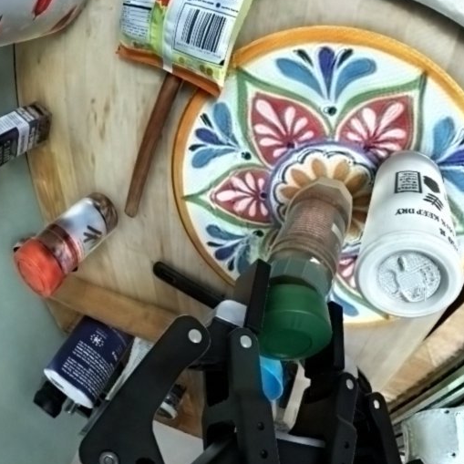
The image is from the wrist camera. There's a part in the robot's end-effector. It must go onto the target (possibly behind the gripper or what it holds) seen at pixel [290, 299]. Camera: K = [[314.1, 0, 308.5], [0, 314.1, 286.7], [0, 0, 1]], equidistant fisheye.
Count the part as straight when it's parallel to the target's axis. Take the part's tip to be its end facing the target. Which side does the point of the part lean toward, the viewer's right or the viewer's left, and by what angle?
The viewer's left, 15°
